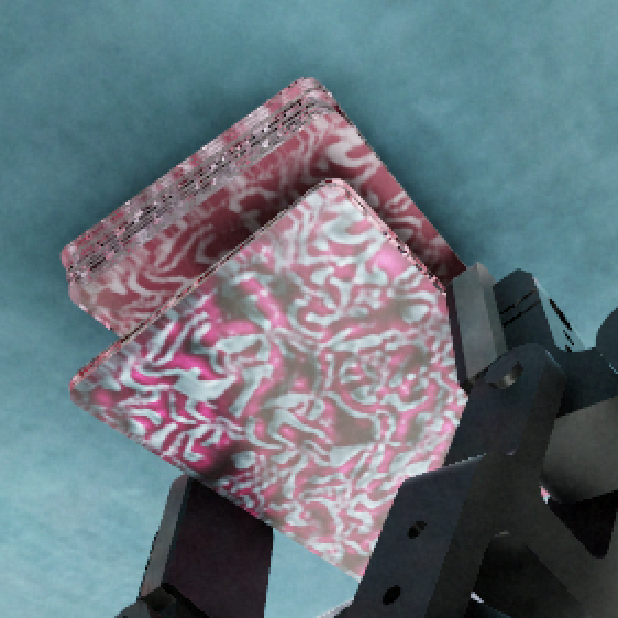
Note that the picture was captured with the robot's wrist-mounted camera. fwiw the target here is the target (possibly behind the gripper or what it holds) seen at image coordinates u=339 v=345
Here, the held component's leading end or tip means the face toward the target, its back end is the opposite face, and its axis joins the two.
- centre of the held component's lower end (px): (358, 421)
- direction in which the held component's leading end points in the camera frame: [-0.15, -0.71, 0.69]
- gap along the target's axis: 20.7 mm
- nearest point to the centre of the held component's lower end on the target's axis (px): (359, 422)
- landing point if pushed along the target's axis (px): (337, 343)

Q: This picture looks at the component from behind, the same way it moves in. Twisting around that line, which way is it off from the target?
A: Counterclockwise.

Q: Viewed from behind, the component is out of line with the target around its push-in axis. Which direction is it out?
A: Counterclockwise

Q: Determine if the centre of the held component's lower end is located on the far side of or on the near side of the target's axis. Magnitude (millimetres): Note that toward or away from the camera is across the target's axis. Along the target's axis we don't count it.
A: 0.5 mm to the near side

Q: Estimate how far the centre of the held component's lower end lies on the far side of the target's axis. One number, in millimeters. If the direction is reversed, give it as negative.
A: -0.5

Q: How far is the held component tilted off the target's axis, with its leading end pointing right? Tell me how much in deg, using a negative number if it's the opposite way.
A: 0

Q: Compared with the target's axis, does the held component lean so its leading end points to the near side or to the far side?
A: far side
